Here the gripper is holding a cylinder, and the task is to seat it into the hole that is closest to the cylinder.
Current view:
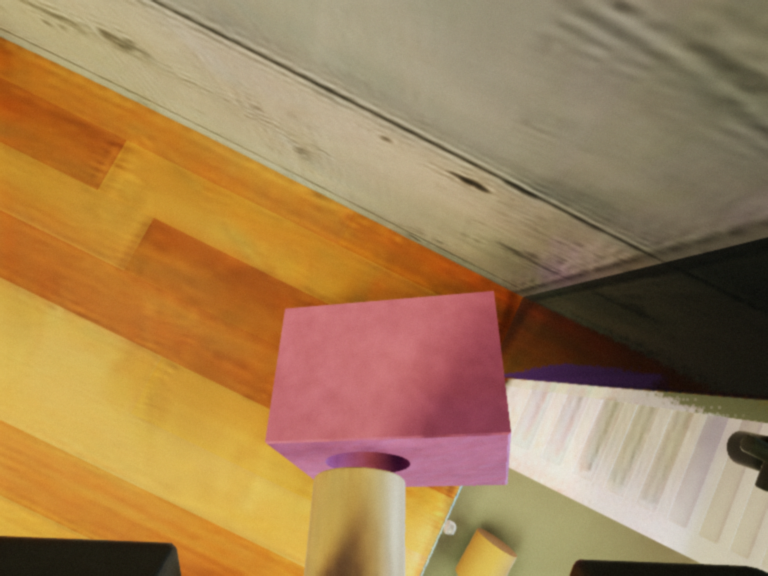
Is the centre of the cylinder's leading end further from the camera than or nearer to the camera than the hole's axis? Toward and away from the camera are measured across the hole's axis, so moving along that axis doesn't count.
Nearer
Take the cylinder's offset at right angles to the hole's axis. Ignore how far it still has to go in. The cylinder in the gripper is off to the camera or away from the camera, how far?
To the camera, 18.1 mm.
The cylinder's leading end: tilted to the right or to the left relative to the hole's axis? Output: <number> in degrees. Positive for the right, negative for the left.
0
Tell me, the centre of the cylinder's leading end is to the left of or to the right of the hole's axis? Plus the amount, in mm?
Left, 2.5 mm
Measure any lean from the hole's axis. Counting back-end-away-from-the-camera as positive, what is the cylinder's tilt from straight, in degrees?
-3 degrees
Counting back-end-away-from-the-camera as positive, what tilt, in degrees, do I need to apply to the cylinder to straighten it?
3 degrees
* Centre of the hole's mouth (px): (367, 463)
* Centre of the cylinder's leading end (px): (359, 479)
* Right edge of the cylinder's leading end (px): (405, 481)
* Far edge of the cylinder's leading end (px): (359, 491)
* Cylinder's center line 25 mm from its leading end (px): (355, 569)
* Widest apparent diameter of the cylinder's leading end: 91 px
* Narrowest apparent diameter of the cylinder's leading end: 26 px
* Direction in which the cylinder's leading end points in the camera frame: [0.02, -0.80, 0.59]
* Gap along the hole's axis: 9.7 mm
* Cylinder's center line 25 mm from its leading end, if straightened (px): (355, 570)
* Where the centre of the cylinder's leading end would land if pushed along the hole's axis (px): (361, 449)
